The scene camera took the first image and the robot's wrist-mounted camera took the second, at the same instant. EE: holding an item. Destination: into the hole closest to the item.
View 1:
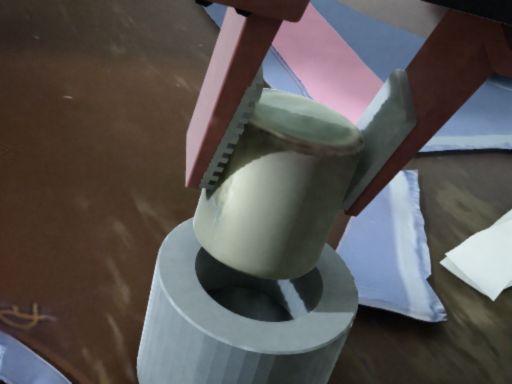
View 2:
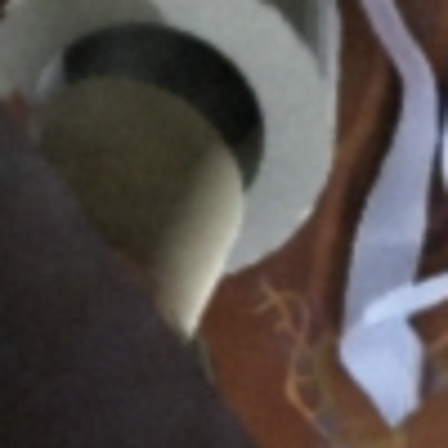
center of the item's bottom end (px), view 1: (255, 241)
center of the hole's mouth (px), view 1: (259, 273)
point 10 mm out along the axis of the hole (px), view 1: (267, 247)
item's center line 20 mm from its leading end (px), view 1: (275, 183)
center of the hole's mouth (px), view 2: (147, 132)
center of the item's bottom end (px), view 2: (129, 182)
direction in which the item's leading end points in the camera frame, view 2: [0.36, -0.48, 0.80]
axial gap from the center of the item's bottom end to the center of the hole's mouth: 8.6 mm
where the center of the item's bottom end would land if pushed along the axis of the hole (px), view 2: (137, 156)
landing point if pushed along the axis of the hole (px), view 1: (248, 263)
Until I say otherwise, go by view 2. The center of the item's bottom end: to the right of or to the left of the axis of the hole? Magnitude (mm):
left, 0.2 mm
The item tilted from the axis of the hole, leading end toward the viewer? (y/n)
yes
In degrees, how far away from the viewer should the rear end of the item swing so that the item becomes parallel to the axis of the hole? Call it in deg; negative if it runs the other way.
-2
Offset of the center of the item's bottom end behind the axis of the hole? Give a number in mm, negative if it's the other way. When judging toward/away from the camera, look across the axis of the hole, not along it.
+4.9
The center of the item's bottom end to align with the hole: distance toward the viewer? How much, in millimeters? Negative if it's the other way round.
+4.9
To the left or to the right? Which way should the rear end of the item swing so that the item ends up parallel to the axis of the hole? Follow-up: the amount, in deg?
right, 8°
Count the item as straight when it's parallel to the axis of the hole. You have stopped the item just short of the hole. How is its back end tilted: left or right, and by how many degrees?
Left, 8°
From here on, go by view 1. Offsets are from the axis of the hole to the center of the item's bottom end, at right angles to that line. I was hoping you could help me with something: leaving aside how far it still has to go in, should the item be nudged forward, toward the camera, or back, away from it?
forward
